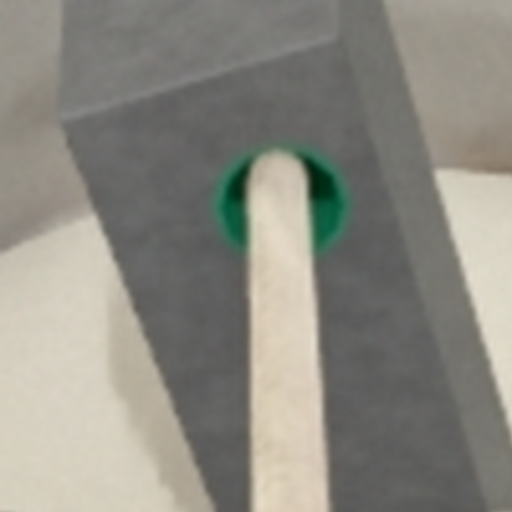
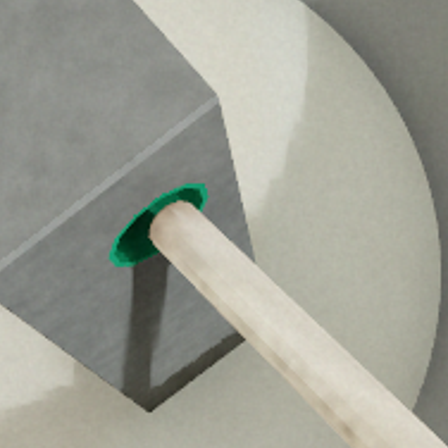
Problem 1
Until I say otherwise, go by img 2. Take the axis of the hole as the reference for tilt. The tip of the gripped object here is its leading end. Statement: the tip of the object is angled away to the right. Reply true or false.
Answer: false
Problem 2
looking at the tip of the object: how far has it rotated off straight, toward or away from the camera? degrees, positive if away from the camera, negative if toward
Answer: +14°
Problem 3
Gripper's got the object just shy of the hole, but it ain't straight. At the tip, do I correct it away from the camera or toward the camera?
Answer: Toward
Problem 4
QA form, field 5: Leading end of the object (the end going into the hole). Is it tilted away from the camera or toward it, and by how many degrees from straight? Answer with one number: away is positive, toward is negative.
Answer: 14°
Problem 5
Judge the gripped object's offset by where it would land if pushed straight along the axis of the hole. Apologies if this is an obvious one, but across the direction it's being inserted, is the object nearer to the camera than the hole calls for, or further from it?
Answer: nearer
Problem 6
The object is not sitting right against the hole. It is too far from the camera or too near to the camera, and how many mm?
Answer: Too near to the camera, by 4 mm.
